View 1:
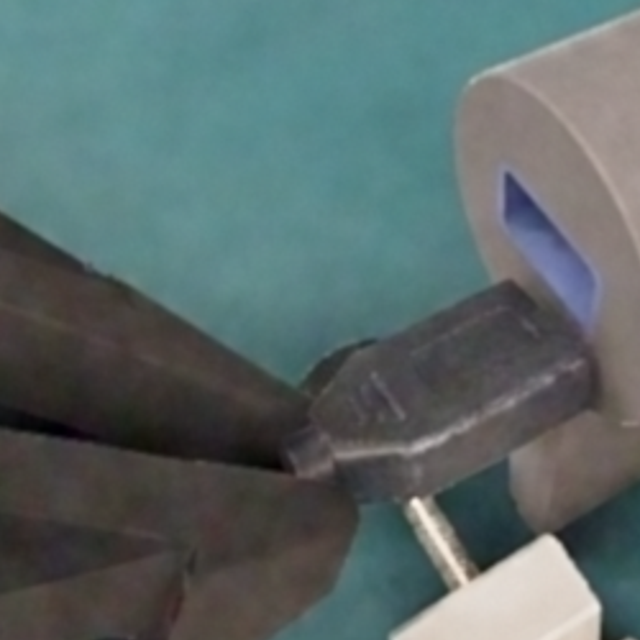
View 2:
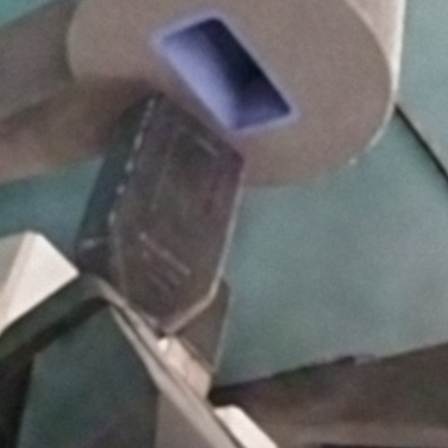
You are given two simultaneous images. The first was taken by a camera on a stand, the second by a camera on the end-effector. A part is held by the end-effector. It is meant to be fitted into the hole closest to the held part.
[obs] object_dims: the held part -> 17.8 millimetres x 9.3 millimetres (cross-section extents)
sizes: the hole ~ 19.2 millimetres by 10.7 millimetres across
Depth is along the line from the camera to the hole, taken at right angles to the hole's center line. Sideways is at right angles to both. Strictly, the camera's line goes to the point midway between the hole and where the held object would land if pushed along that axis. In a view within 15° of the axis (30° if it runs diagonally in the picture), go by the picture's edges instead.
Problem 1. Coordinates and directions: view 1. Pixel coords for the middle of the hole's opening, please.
(546, 247)

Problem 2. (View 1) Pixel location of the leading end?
(551, 339)

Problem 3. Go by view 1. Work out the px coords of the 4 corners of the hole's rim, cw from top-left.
(504, 165), (596, 274), (589, 332), (501, 223)

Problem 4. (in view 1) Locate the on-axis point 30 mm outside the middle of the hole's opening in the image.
(321, 355)

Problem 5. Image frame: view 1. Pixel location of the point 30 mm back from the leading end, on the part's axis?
(329, 455)

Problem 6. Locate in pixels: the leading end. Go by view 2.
(184, 135)

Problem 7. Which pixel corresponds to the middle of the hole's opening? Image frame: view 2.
(225, 76)

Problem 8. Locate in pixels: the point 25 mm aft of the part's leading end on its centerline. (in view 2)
(137, 288)

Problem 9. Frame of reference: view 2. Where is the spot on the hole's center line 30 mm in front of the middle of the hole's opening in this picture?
(176, 263)

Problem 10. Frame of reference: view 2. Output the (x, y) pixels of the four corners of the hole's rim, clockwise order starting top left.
(152, 39), (218, 14), (296, 113), (231, 134)

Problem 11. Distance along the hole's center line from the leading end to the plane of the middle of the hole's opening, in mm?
2.2 mm

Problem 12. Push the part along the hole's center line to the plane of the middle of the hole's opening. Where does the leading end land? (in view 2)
(187, 124)

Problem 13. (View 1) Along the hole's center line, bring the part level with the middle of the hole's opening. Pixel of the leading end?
(566, 331)

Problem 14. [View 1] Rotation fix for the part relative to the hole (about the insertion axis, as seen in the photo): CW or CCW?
CW

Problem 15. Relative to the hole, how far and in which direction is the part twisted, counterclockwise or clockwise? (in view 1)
It's twisted 13° counterclockwise.

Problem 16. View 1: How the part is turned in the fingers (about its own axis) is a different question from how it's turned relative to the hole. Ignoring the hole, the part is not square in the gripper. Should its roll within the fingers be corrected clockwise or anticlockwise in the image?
Clockwise

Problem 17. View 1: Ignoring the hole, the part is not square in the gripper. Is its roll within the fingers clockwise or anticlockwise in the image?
Anticlockwise

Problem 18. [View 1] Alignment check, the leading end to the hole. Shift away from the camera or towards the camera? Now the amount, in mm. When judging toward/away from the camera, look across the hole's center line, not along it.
Towards, 5.9 mm

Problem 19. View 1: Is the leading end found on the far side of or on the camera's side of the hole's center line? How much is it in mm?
Far side, 5.9 mm

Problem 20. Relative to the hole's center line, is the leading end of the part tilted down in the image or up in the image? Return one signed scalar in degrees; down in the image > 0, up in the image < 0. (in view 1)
0

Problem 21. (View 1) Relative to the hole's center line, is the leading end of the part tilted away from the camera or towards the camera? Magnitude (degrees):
Towards, 1°

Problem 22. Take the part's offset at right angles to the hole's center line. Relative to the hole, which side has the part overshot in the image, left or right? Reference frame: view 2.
Left
